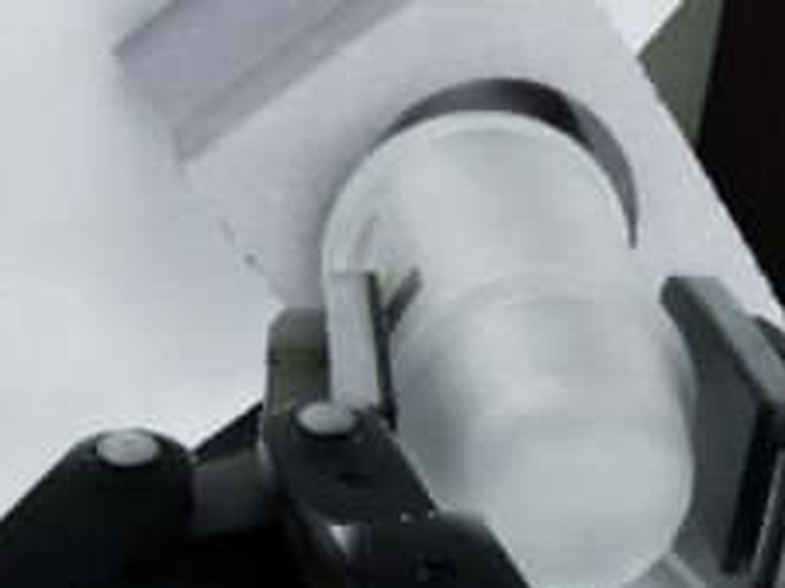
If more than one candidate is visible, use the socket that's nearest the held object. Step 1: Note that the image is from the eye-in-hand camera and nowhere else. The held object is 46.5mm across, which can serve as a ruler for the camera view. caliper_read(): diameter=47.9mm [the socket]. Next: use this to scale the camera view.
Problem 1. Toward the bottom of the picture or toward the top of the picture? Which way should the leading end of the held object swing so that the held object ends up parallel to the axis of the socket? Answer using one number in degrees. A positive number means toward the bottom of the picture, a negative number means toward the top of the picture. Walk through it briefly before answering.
Leading end at (475, 259)
50 mm back along its center line: (536, 416)
If it were straight, that would be at (579, 390)
The difference has a component of 25.3 px toward the bottom of the picture
At about 7.89 px/mm, that's 25.3 / 7.89 = 3.2 mm
Its tail end leans asin(3.2 / 50) = 4° that way, so its leading end points toward the top of the picture
=> +4

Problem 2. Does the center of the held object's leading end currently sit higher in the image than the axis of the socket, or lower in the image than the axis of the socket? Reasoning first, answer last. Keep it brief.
Leading end at (475, 259), socket at (494, 230)
Gap along the axis ≈ 6.2 mm
Pushed straight in, it lands at (465, 246)
Its miss has a component of 15.6 px toward the bottom of the picture
Scale that way ≈ 6.21 px/mm
Offset = 15.6 / 6.21 = 2.5 mm
=> lower

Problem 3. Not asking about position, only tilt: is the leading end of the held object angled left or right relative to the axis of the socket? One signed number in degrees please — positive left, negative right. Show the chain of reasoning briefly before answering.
Leading end at (475, 259)
50 mm back along its center line: (536, 416)
If it were straight, that would be at (579, 390)
The difference has a component of 39.9 px left
At about 8.12 px/mm, that's 39.9 / 8.12 = 4.9 mm
Its tail end leans asin(4.9 / 50) = 6° that way, so its leading end points right
=> -6

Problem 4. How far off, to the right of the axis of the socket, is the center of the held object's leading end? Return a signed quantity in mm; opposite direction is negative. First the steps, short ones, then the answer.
Leading end at (475, 259), socket at (494, 230)
Gap along the axis ≈ 6.2 mm
Pushed straight in, it lands at (465, 246)
Its miss has a component of 27.2 px left
Scale that way ≈ 6.23 px/mm
Offset = 27.2 / 6.23 = 4.4 mm
=> -4.4

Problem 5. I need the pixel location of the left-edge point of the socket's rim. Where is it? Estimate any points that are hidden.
(341, 234)

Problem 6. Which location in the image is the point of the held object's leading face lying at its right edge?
(624, 260)

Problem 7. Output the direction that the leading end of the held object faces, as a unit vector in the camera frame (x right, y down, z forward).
[0.02, -0.36, 0.93]
